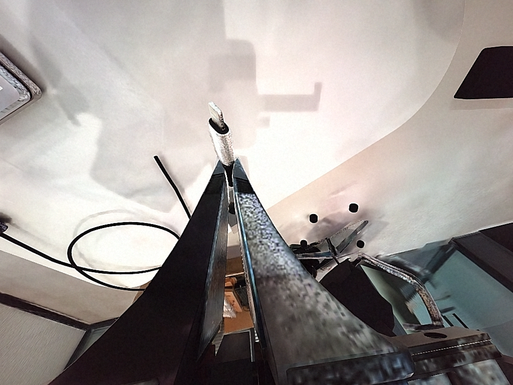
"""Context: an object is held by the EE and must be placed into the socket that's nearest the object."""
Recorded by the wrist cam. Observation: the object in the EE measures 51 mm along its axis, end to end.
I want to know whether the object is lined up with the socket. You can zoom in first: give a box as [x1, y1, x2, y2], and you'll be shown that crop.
[190, 130, 290, 230]
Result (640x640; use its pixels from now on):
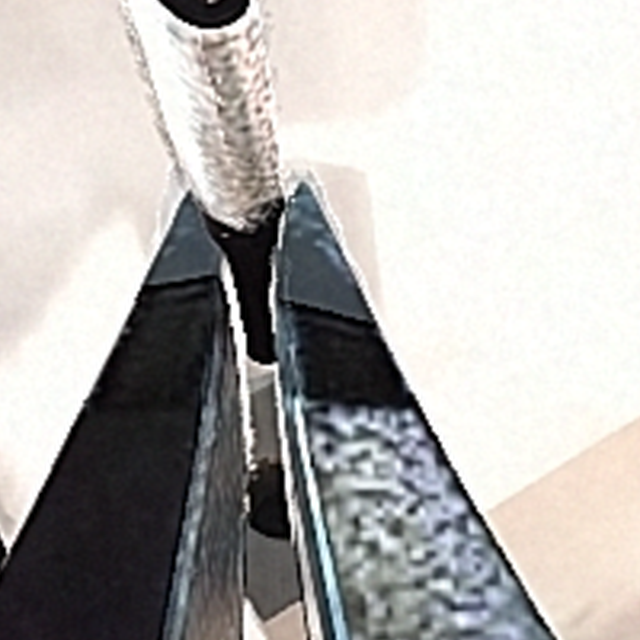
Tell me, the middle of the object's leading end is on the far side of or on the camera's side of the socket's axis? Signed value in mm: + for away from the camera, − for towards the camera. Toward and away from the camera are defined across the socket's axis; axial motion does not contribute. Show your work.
Leading end at [268, 345], socket at [282, 496]
Gap along the axis ≈ 27.9 mm
Pushed straight in, it lands at [291, 456]
Its miss has a component of 36.5 px away from the camera
Scale that way ≈ 7.88 px/mm
Offset = 36.5 / 7.88 = 4.6 mm
=> 4.6
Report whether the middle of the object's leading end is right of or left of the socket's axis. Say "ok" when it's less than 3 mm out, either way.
ok
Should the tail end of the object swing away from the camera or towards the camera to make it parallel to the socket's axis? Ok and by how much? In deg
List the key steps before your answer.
If it were straight, the object would be seen about 29° from end-on
It's seen about 29° from end-on
Its tail end leans 29 - 29 = 0°
=> 0 degrees
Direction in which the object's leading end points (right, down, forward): [-0.03, 0.43, 0.90]
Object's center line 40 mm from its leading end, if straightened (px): [200, 26]
